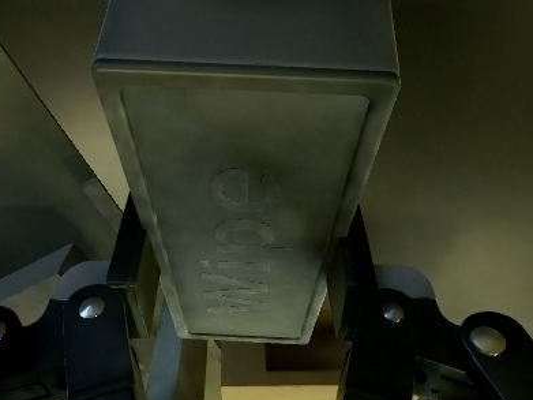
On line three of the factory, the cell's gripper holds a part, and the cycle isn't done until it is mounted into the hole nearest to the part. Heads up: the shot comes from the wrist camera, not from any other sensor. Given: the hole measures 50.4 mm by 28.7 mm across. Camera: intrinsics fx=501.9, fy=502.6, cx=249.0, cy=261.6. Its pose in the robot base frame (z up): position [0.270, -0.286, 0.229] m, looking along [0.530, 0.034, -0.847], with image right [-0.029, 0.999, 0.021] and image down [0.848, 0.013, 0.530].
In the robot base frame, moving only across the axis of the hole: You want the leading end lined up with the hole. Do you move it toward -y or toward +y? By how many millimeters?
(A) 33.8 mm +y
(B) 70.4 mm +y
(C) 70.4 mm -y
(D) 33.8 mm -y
A
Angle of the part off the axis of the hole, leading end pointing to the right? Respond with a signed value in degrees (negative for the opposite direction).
-1
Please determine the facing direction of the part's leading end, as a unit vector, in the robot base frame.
[0.86, 0.02, -0.50]
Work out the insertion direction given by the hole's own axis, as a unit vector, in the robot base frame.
[0.90, 0.03, -0.44]
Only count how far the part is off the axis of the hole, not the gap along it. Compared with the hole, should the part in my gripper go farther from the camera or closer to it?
It should go farther from the camera.
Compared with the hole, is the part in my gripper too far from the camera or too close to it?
It's too close to the camera.
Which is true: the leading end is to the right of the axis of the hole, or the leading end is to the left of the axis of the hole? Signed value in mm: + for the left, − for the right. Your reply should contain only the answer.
33.1
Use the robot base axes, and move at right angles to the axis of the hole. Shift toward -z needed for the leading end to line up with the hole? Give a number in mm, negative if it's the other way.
0.5
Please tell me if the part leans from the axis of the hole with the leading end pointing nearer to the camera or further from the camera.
further
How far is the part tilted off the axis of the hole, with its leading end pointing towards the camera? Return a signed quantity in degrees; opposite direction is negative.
-4
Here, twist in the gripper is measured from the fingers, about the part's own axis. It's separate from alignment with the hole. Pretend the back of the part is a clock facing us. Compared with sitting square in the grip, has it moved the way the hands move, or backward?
It has moved the way the hands move, 3°.
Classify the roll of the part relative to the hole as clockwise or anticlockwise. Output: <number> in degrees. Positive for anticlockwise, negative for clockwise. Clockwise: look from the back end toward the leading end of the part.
-3
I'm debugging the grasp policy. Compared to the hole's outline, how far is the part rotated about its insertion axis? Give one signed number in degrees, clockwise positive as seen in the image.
3°
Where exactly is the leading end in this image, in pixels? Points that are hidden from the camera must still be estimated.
[244, 308]
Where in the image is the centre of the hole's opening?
[321, 339]
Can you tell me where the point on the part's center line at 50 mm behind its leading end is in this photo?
[245, 244]
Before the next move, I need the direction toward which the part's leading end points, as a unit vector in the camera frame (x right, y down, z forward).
[-0.01, 0.47, 0.88]
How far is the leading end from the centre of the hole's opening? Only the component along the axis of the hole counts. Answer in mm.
32.6 mm
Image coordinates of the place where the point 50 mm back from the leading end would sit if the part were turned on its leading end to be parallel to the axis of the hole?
[243, 233]
